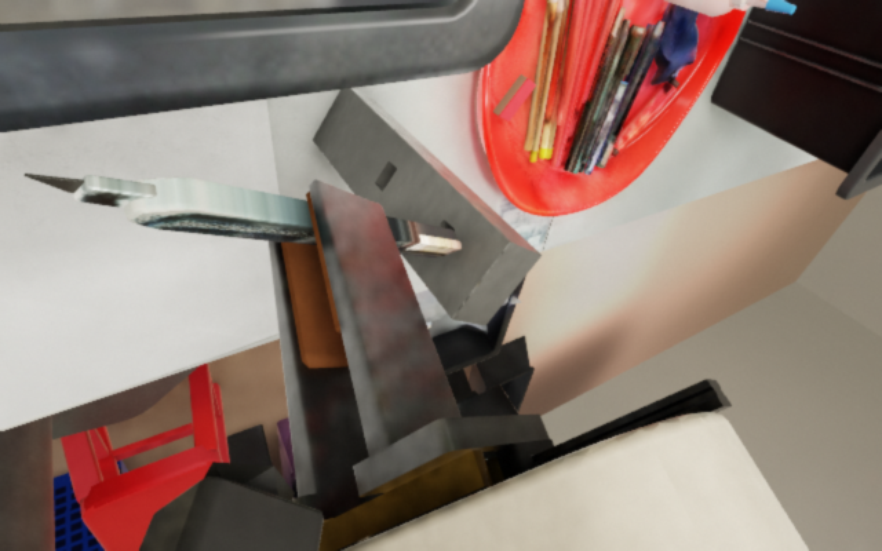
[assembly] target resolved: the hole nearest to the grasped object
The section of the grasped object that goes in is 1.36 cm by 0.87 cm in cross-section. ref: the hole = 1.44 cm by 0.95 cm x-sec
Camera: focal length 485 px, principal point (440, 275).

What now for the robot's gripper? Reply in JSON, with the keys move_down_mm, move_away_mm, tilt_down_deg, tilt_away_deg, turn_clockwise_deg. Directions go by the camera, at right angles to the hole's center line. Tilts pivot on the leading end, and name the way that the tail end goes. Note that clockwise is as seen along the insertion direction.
{"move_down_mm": -2.2, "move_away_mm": 8.3, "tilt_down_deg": -7, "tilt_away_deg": 8, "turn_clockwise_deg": -33}

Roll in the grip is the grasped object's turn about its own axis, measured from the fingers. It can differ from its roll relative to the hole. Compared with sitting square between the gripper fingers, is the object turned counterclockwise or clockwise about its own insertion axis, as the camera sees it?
Clockwise
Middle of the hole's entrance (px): (440, 237)
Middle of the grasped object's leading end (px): (448, 245)
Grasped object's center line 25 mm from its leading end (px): (412, 239)
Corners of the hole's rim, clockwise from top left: (444, 218), (455, 230), (436, 255), (426, 243)
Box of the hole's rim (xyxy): [426, 218, 455, 255]
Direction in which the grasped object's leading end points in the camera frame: [0.59, 0.03, 0.81]
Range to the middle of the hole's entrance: 22.0 cm
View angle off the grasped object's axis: 35°
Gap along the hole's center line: 2 mm
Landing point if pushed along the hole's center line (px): (451, 246)
